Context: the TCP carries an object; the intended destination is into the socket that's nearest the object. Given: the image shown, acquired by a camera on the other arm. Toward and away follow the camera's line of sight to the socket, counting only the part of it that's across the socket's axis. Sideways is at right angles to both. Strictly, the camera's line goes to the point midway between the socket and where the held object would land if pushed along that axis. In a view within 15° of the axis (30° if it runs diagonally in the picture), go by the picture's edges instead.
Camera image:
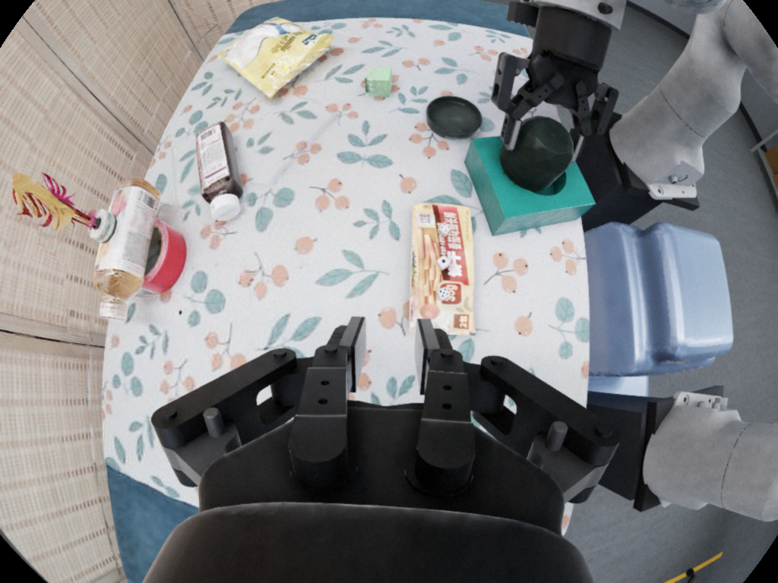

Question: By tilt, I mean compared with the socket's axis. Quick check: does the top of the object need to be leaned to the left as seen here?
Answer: Yes.
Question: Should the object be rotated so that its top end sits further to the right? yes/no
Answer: no
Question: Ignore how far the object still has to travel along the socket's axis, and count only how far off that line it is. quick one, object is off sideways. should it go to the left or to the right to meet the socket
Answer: to the right
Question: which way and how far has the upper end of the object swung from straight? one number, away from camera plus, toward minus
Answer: -3°
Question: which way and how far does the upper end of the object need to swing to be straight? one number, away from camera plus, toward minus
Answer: +3°
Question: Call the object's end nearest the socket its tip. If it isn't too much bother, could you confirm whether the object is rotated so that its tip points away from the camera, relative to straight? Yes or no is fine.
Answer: Yes
